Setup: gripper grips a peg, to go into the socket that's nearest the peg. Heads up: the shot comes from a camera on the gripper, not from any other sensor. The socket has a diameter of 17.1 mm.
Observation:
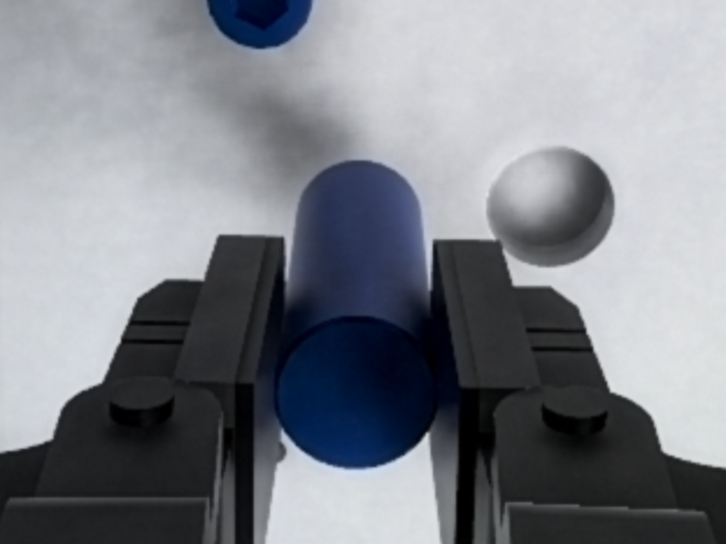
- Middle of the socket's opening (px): (550, 207)
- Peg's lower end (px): (359, 219)
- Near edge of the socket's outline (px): (542, 146)
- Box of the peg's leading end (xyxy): [296, 158, 421, 278]
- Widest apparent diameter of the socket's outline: 128 px
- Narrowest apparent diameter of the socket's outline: 119 px
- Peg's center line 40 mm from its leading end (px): (356, 354)
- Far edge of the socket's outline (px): (556, 266)
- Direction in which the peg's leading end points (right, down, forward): [0.00, -0.22, 0.98]
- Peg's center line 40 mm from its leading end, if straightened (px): (351, 357)
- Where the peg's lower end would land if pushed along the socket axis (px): (360, 187)
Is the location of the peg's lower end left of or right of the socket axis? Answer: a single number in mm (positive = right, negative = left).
-25
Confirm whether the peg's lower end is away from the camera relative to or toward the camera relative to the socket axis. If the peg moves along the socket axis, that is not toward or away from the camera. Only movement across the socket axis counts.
Toward
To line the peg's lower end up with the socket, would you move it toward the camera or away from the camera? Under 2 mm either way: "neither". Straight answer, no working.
Away
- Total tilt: 0.8°
